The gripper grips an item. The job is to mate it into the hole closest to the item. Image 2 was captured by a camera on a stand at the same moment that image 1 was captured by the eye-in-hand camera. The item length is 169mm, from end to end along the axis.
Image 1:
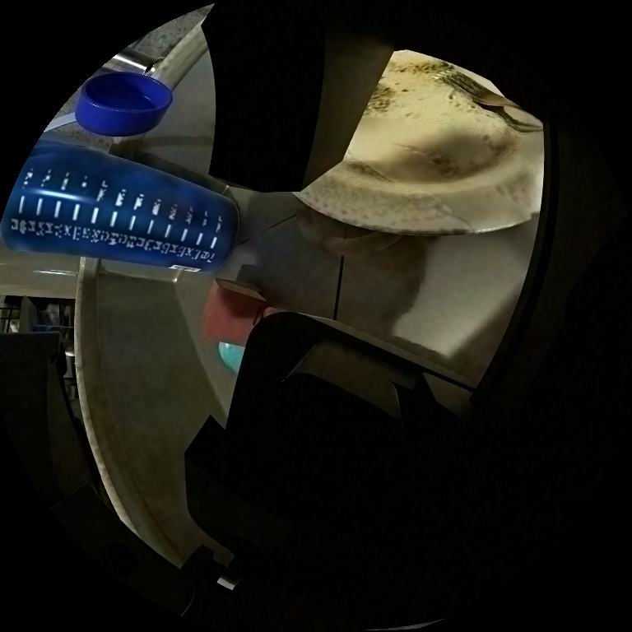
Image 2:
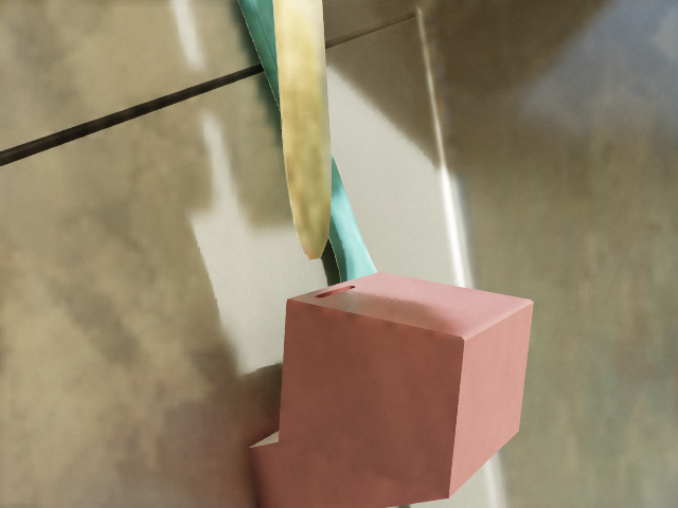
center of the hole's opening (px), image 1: (256, 316)
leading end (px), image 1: (264, 311)
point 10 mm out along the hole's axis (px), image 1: (260, 321)
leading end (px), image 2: (314, 259)
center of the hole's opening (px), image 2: (335, 291)
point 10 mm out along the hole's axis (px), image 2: (338, 247)
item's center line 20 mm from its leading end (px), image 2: (309, 165)
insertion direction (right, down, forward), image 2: [-0.07, 0.98, 0.18]
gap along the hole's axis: 8.1 mm
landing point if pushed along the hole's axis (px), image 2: (312, 296)
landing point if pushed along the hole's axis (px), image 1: (261, 308)
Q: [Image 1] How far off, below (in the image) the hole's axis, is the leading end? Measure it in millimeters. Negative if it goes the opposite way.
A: -6.0
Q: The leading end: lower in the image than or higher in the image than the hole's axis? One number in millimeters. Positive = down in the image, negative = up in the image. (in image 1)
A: -6.0
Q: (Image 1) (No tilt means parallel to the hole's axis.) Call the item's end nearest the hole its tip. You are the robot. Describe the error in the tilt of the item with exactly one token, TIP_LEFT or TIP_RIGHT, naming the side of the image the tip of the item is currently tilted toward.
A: TIP_LEFT
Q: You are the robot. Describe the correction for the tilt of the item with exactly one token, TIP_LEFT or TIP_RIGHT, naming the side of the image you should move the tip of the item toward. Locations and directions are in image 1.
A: TIP_RIGHT
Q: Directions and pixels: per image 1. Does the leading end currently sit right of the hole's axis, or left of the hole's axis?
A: right
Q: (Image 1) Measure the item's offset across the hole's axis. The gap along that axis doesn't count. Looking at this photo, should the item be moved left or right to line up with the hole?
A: It should be moved left.
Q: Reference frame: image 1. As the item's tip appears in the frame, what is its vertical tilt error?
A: Tip tilted up
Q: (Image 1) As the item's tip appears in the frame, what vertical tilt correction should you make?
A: Tip tilted down
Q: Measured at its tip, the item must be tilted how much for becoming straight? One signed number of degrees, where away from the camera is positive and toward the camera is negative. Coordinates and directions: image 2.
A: +8°
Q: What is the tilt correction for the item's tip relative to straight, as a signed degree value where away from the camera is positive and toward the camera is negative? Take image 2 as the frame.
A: +8°
